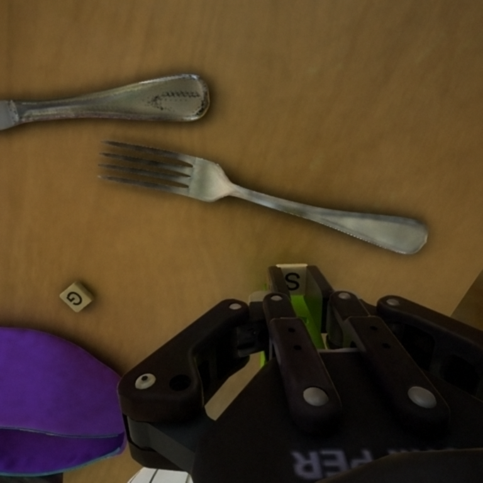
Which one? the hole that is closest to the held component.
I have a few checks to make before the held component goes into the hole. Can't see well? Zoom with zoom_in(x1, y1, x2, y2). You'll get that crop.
zoom_in(240, 230, 340, 330)
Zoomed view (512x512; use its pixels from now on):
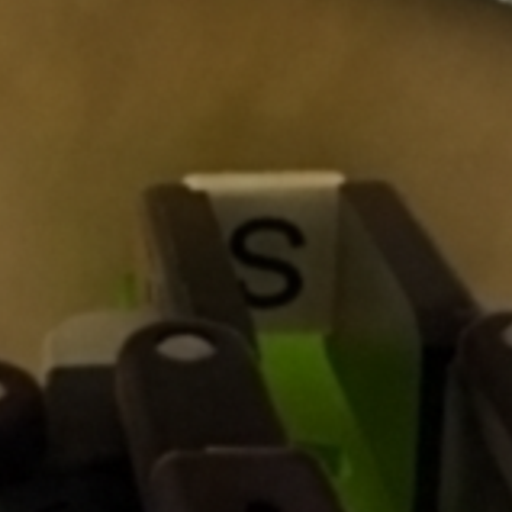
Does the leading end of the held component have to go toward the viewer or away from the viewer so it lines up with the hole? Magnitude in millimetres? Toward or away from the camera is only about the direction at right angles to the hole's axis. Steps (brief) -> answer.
Leading end at [259, 328], hole at [258, 453]
Gap along the axis ≈ 12.5 mm
Pushed straight in, it lands at [245, 421]
Its miss has a component of 28.2 px away from the viewer
Scale that way ≈ 4.63 px/mm
Offset = 28.2 / 4.63 = 6.1 mm
Answer: 6.1 mm toward
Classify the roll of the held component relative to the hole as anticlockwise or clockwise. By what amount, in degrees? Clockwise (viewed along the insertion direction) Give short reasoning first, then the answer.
Across its leading end, its midline runs from [178, 330] to [339, 326]
Matched to the hole, that would run from [177, 326] to [341, 331]
So it's rolled about 6° anticlockwise
Answer: 6° anticlockwise
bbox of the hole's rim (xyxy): [167, 427, 353, 479]
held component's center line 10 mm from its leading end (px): [263, 250]
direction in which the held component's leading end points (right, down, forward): [0.01, 0.95, 0.31]
